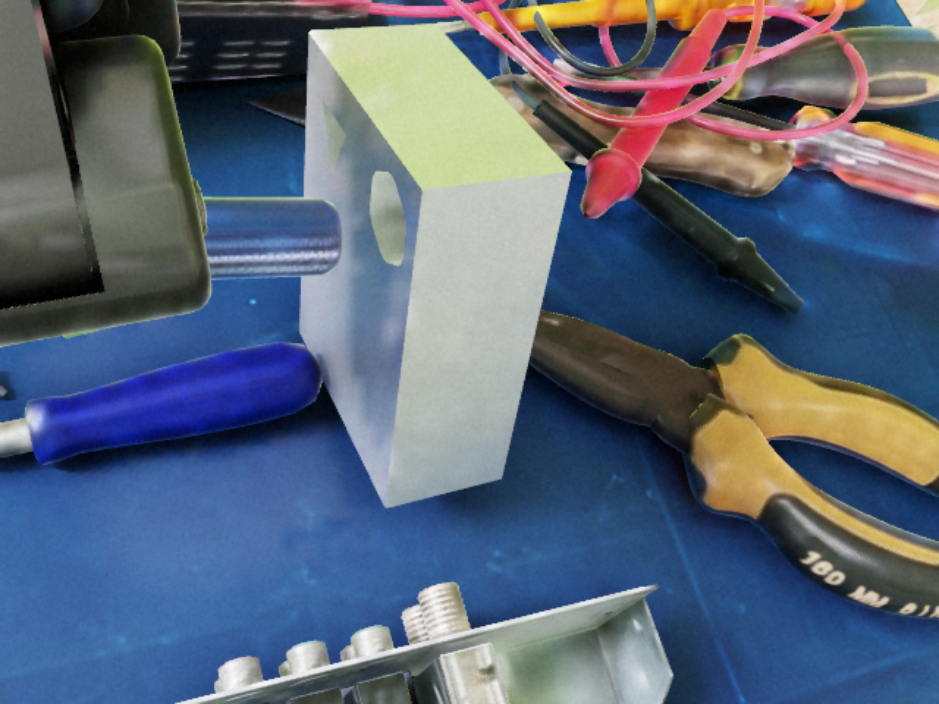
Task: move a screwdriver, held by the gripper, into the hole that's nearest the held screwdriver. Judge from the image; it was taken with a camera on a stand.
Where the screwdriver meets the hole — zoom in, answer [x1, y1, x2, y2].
[190, 90, 450, 350]
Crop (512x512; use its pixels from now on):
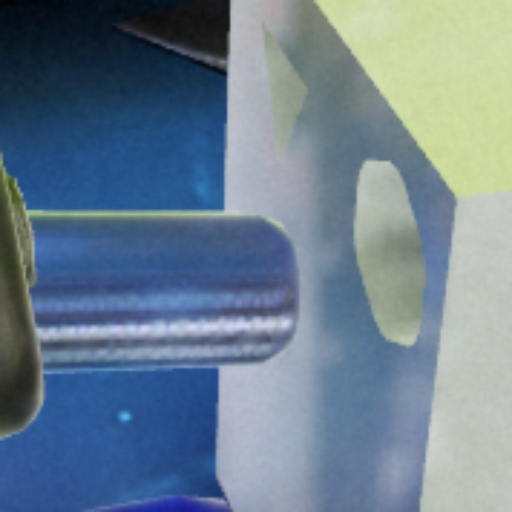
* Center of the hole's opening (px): [388, 252]
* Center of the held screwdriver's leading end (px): [282, 287]
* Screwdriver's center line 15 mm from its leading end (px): [137, 290]
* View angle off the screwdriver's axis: 68°
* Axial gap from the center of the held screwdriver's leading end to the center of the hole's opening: 0.99 cm
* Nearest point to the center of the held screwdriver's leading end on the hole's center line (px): [294, 265]
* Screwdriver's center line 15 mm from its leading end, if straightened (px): [136, 308]
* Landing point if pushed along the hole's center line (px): [374, 275]

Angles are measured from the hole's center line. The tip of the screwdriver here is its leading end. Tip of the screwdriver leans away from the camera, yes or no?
Yes

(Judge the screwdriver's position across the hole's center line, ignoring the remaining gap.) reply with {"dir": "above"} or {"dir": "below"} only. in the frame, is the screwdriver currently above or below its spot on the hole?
{"dir": "below"}

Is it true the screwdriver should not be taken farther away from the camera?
Yes

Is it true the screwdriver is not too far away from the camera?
No

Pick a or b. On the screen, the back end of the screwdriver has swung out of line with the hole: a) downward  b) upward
b
